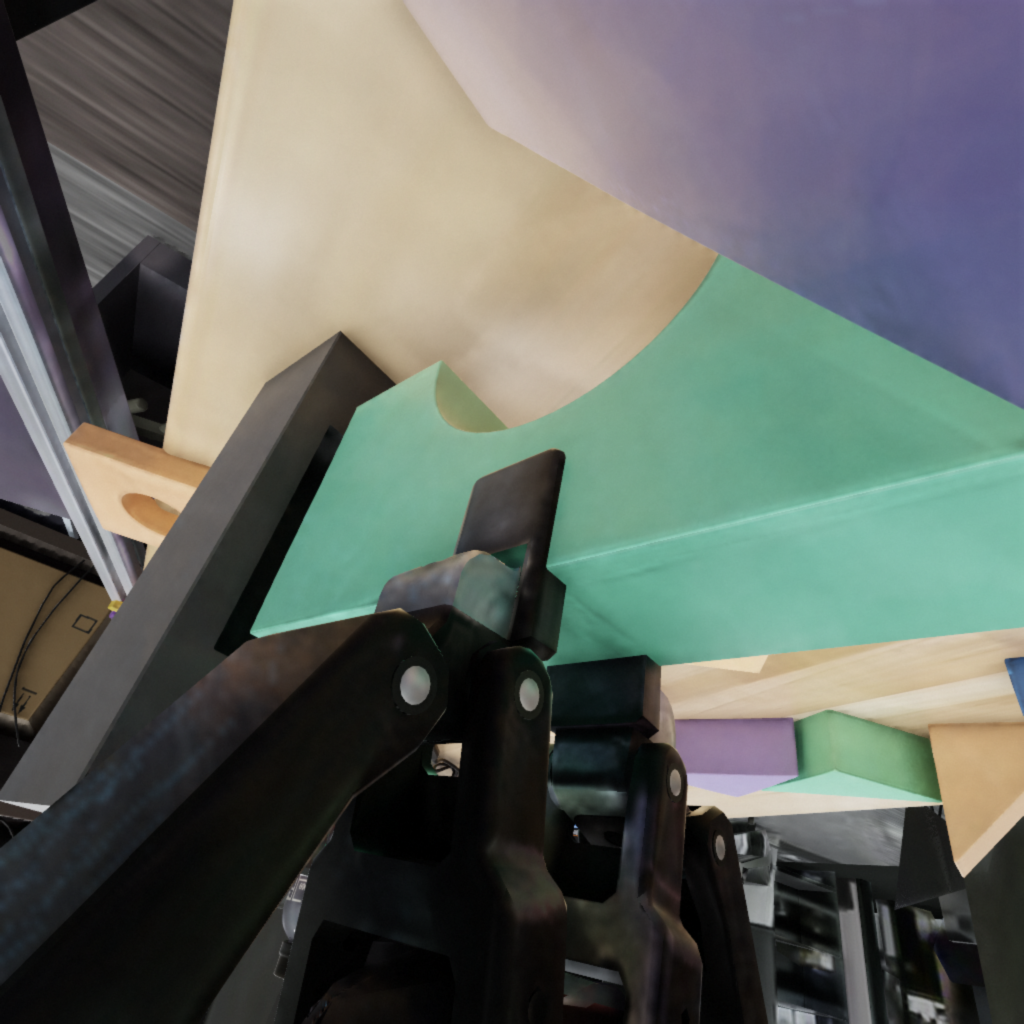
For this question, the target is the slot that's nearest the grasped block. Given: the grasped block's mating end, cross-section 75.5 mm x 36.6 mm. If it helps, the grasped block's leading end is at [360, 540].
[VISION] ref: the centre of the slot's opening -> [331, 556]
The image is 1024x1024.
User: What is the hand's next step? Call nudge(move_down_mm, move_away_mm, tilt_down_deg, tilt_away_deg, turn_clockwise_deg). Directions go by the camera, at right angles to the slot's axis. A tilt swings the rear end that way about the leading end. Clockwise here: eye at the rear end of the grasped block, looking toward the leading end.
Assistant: nudge(1.8, -1.9, 0, 0, 1)
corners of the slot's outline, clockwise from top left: [330, 424], [413, 493], [333, 708], [212, 648]
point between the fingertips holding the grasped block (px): [574, 514]
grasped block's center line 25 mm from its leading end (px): [421, 520]
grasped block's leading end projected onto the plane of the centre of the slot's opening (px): [334, 549]
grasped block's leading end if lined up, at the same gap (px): [357, 548]
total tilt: 0 degrees
